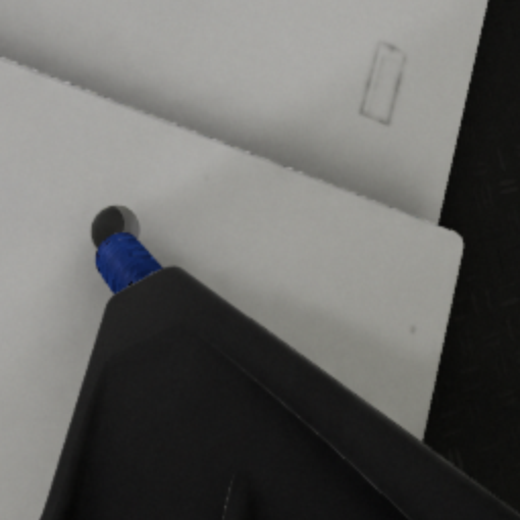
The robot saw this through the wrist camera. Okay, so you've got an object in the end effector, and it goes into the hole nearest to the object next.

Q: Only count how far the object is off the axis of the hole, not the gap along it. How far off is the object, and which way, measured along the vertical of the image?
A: 3 mm toward the bottom
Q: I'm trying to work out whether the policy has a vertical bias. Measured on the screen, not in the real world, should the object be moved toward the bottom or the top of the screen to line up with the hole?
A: Top
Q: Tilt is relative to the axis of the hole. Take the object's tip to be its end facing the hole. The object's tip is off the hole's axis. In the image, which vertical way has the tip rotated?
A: Up
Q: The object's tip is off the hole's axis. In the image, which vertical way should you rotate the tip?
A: Down
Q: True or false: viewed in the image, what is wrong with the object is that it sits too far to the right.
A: False
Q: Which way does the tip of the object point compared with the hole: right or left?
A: Left
